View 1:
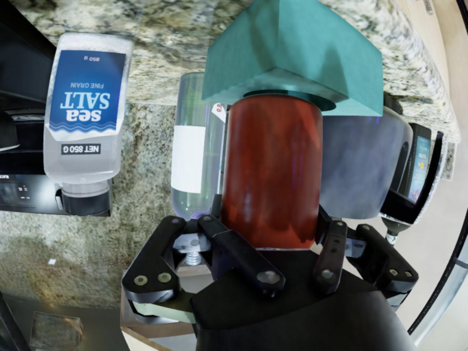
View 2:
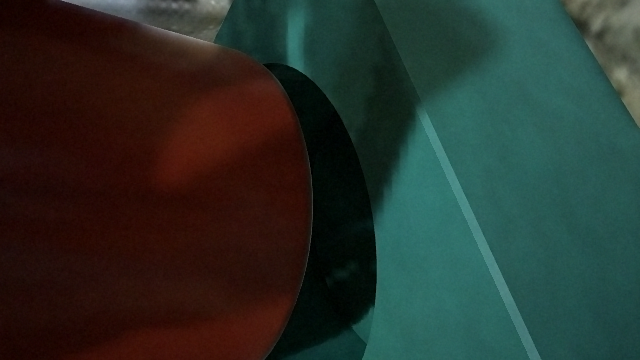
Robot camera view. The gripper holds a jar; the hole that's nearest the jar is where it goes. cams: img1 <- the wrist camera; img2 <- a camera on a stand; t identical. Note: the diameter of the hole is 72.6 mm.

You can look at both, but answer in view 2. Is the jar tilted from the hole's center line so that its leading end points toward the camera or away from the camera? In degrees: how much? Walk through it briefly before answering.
If it were straight, the jar would be seen about 67° from end-on
It's seen about 58° from end-on
Its tail end leans 67 - 58 = 9° toward the camera, so its leading end points away from the camera
Final answer: 9° away
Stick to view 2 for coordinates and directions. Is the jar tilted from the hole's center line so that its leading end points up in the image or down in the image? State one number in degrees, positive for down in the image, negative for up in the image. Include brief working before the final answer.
Leading end at (214, 216)
30 mm back along its center line: (75, 208)
If it were straight, that would be at (69, 231)
The difference has a component of 21.4 px up in the image
At about 5.3 px/mm, that's 21.4 / 5.3 = 4.0 mm
Its tail end leans asin(4.0 / 30) = 8° that way, so its leading end points down in the image
Final answer: 8
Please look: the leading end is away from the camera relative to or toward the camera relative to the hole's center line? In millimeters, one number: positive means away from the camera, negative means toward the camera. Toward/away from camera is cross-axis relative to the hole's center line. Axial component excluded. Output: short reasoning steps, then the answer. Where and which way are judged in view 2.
View 2: leading end at (214, 216), hole at (268, 235)
View 1: leading end at (275, 110), hole at (289, 102)
Let g be the gap along the axis, d the offset away from view 2's camera, and s the offset downward in view 2
s ≈ -5.4 mm
In view 2 it looks 11.1 mm out along the axis: 0.88 g + 0.47 d + 0.01 s = 11.1
In view 1 it looks -10.3 mm across the axis (right is positive): -0.88 d + 0.48 s = -10.3
Solving: g = 8.0 mm, d = 8.8 mm
Final answer: 8.8
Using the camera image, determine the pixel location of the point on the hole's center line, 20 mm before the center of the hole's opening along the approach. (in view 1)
(287, 127)
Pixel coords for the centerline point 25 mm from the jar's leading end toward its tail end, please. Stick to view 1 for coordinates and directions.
(274, 141)
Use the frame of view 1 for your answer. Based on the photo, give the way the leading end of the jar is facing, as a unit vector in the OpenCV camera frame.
[0.08, -1.00, 0.02]
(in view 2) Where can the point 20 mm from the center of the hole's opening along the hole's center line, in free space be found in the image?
(178, 247)
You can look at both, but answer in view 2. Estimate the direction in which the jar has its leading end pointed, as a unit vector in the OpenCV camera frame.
[0.74, 0.09, 0.66]
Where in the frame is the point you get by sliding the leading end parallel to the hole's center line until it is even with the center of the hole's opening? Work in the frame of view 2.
(247, 213)
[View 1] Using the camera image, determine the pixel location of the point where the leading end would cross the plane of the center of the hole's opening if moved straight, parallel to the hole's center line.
(276, 100)
